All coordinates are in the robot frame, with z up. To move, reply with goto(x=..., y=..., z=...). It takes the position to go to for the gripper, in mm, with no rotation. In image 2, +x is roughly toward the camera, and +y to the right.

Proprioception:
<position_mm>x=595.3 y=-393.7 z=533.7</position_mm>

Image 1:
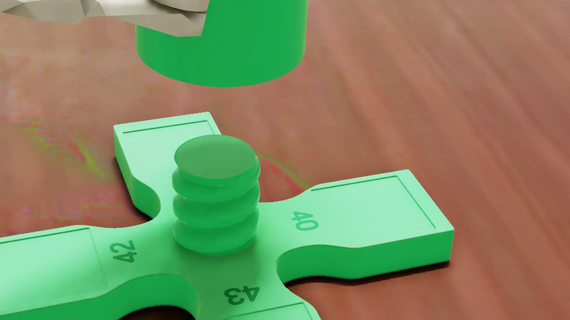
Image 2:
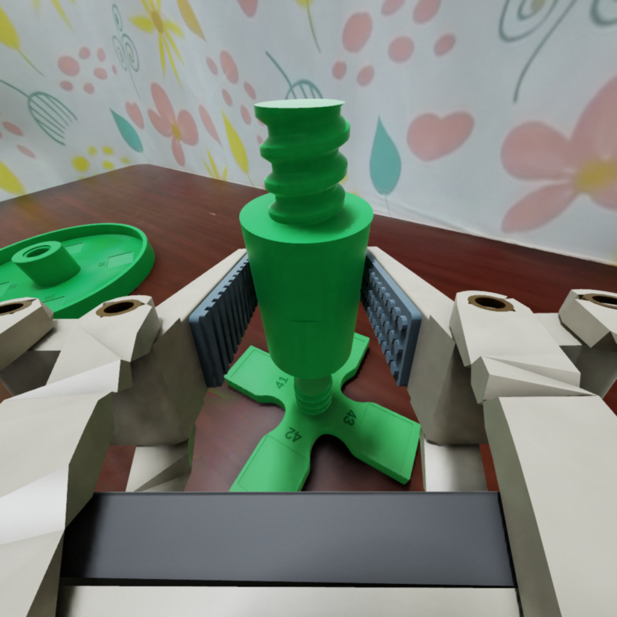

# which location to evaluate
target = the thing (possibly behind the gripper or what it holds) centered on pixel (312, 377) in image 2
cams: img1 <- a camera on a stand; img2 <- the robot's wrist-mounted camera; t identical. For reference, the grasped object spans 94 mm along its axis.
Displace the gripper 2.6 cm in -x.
goto(x=569.3, y=-393.7, z=533.7)
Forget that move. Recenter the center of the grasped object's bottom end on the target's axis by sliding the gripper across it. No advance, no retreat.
goto(x=597.2, y=-393.9, z=533.7)
